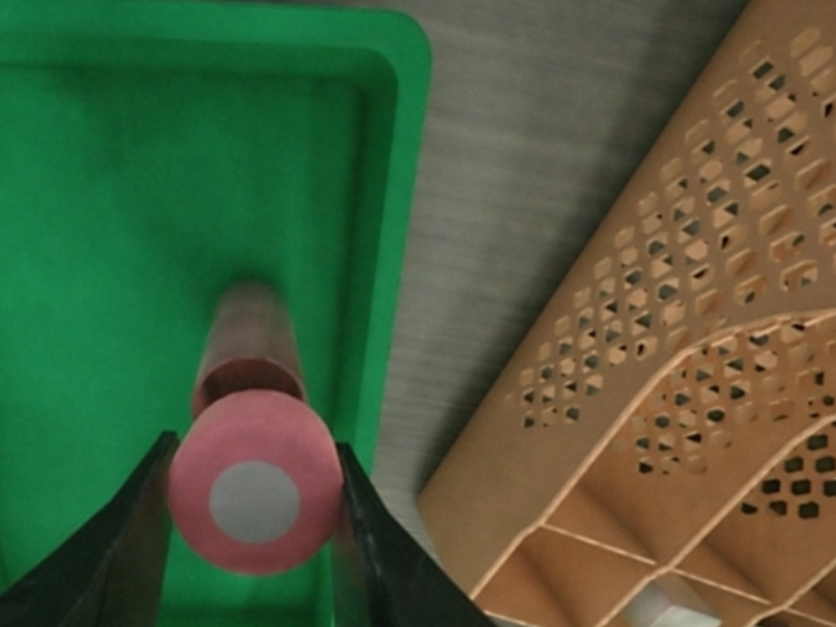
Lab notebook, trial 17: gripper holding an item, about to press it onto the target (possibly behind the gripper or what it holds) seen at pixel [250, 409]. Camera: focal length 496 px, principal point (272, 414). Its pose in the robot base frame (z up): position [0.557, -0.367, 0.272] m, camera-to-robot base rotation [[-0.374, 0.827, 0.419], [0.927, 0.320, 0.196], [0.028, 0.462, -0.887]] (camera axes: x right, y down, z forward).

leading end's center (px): (259, 464)
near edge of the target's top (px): (250, 353)
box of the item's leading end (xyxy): [183, 389, 335, 532]
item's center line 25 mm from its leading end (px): (254, 503)
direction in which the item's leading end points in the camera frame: [0.02, -0.28, 0.96]
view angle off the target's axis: 27 degrees
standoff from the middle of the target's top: 34.6 mm
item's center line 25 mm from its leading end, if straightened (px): (260, 520)
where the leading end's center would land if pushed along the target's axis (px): (259, 409)

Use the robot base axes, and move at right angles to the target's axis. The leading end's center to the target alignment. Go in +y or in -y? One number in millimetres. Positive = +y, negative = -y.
-3.0

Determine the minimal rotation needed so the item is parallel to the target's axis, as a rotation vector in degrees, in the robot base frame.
[-7, 9, 0]

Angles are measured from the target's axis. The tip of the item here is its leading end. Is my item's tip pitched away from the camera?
Yes.

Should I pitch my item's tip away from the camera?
No.

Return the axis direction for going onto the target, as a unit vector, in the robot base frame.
[0.00, 0.00, -1.00]

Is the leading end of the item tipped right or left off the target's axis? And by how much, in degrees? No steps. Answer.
right, 3 degrees
